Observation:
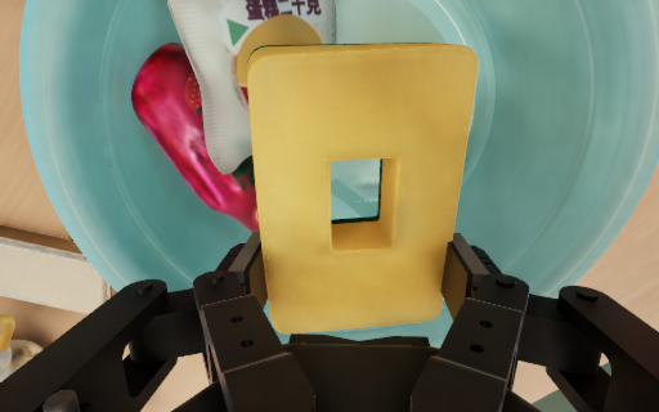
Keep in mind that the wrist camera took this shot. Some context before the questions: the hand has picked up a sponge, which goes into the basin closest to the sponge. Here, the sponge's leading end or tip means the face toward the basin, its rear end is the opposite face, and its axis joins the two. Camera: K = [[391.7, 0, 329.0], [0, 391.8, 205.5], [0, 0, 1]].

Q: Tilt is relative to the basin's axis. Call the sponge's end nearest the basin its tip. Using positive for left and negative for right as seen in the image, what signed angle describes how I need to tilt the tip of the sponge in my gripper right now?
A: -6.6°
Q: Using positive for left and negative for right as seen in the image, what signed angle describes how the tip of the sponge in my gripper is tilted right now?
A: 6.6°
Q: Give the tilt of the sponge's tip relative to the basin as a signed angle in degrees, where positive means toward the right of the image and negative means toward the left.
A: -6.6°
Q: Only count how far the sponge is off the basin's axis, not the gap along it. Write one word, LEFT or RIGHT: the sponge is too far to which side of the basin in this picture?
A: RIGHT
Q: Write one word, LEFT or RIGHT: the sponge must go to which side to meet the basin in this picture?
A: LEFT
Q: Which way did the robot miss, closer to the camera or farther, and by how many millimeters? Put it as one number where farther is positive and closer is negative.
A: +0.9 mm
